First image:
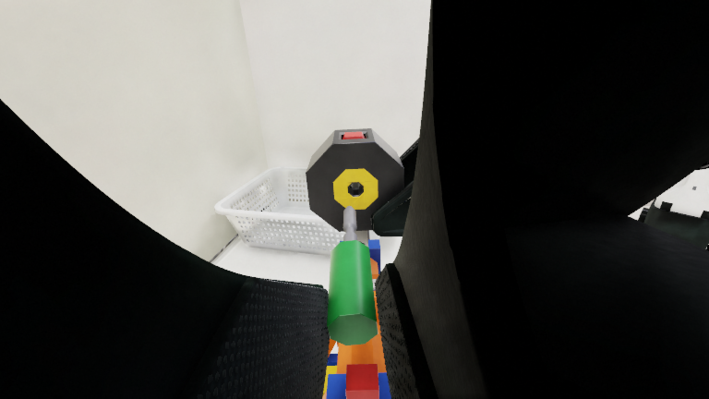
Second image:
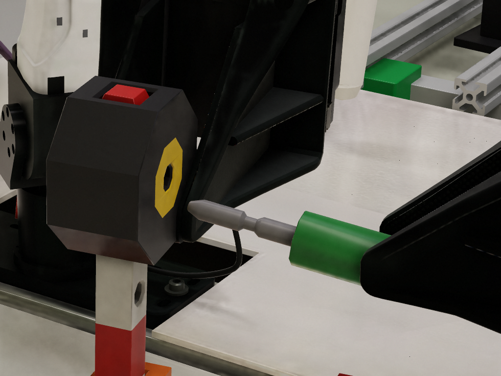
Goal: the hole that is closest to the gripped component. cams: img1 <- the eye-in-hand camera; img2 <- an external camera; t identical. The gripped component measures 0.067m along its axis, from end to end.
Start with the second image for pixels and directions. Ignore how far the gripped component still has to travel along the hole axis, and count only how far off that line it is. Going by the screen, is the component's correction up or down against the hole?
The correction is up on the screen.
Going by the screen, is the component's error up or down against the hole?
The error is down on the screen.
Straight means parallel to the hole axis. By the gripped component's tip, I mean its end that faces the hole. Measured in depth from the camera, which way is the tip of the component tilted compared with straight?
Toward the camera
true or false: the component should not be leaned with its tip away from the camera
false
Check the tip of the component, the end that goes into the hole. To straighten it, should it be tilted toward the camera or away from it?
Away from it
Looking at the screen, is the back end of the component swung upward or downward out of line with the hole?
downward
